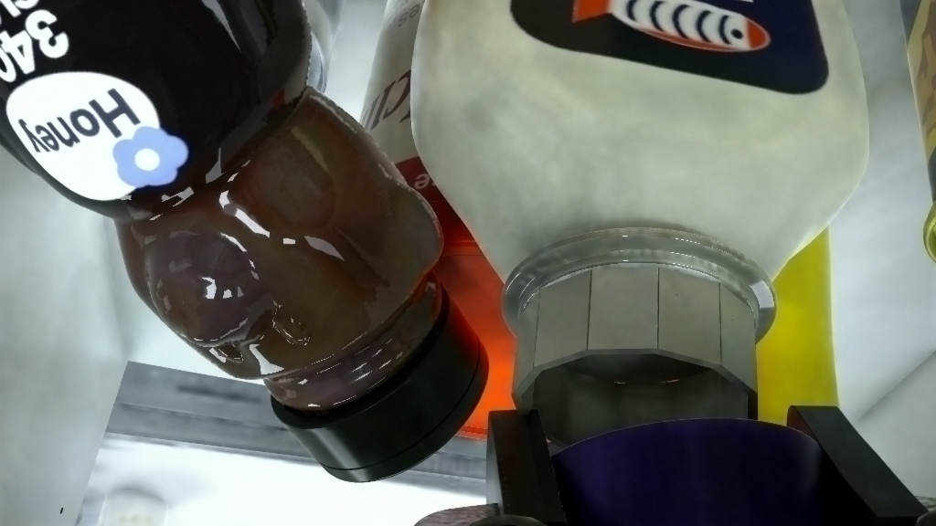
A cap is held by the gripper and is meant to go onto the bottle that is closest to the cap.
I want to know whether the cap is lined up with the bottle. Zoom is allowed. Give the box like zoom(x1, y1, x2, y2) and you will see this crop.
zoom(416, 6, 936, 526)
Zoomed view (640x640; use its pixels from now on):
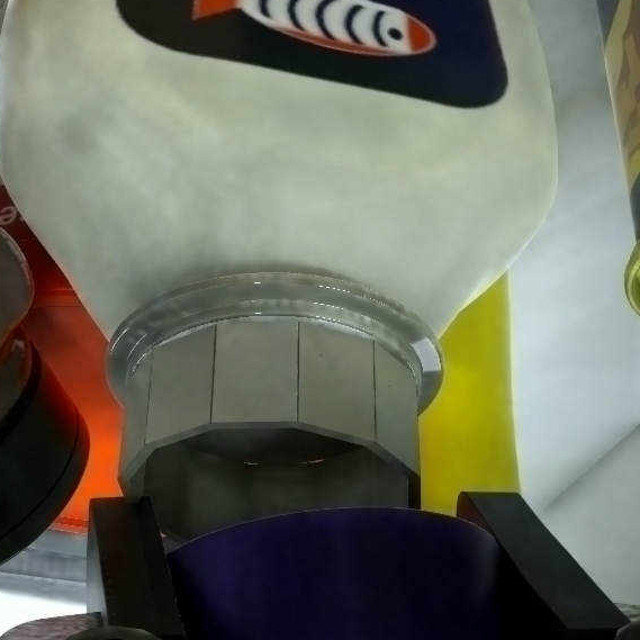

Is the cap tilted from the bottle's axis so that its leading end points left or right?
Left

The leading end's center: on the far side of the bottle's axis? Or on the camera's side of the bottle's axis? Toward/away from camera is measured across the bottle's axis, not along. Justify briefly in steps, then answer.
Leading end at [318, 570], bottle at [268, 497]
Gap along the axis ≈ 6.2 mm
Pushed straight on, it lands at [318, 522]
Its miss has a component of 23.3 px away from the camera
Scale that way ≈ 3.82 px/mm
Offset = 23.3 / 3.82 = 6.1 mm
Answer: Far side

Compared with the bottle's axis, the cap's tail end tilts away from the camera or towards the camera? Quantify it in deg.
4° away
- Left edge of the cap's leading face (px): [143, 583]
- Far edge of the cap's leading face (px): [313, 625]
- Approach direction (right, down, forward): [0.11, -0.82, 0.56]
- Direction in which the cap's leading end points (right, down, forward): [-0.02, -0.86, 0.51]
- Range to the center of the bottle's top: 15.9 cm
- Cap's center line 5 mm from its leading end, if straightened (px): [318, 611]
